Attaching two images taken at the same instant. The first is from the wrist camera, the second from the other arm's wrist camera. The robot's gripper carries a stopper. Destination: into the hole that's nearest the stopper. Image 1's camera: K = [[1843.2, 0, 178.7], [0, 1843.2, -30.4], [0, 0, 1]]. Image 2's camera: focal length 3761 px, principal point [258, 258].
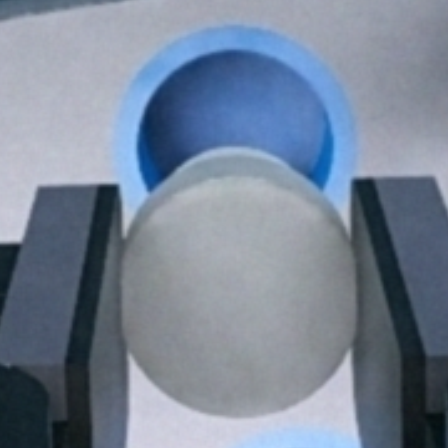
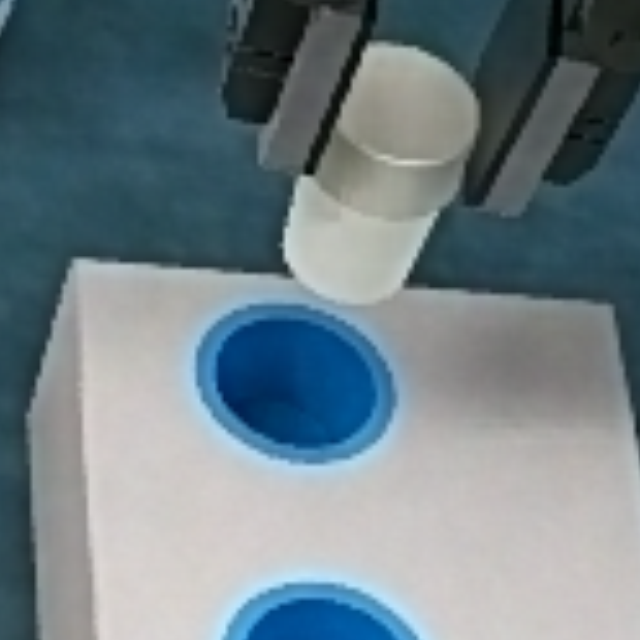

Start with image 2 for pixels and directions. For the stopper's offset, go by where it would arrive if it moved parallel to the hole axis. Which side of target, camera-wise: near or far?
Near.
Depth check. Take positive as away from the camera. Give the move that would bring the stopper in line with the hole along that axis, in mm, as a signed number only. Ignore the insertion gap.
+3.3
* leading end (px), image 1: [234, 228]
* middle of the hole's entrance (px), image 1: [235, 147]
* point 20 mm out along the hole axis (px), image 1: [236, 178]
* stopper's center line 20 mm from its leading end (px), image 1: [237, 272]
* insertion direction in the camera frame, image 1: [0.02, -0.06, 1.00]
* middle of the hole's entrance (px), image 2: [295, 381]
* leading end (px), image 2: [343, 258]
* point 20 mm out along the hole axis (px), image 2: [329, 287]
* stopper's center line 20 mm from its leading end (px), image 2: [382, 154]
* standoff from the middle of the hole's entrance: 29.6 mm
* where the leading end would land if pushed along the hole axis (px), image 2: [292, 399]
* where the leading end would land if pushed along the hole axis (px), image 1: [233, 176]
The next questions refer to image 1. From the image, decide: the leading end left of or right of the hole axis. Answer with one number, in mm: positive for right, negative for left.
-0.2
